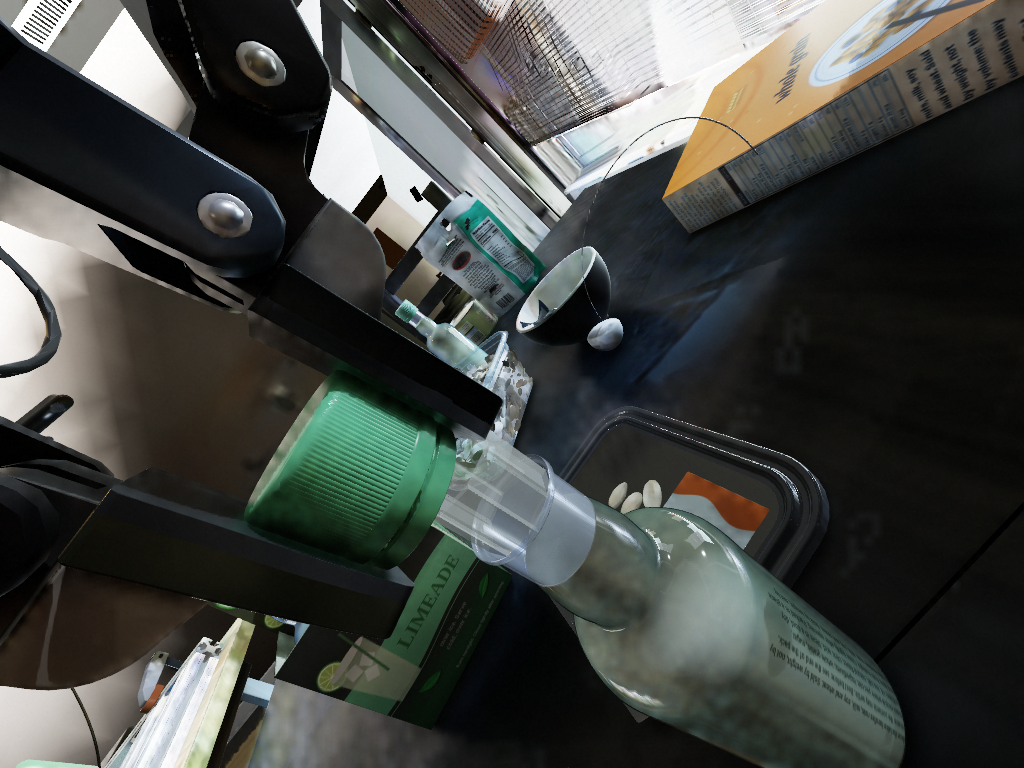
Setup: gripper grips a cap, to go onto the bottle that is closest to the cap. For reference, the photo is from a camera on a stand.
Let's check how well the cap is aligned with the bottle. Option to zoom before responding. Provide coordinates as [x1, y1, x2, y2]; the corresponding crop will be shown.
[210, 358, 620, 768]
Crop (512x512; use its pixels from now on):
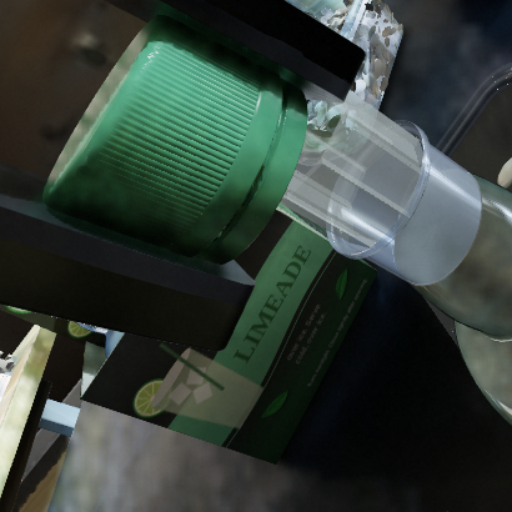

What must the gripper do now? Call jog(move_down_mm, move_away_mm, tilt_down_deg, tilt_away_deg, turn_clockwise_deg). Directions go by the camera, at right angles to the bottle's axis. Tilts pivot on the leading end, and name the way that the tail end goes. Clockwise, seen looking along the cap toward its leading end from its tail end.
jog(-7.3, 7.6, -6, 4, 0)

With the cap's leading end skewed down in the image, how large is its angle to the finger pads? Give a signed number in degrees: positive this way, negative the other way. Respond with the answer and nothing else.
0
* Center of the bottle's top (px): (305, 139)
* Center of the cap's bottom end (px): (253, 168)
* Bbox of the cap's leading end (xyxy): [202, 86, 309, 266]
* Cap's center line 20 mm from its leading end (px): (109, 104)
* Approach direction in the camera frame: [0.73, 0.58, 0.36]
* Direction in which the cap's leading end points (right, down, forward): [0.75, 0.50, 0.44]
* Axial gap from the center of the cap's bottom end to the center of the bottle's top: 7.3 mm
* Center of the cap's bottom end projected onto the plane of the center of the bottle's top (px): (295, 193)
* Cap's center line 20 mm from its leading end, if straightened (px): (118, 89)
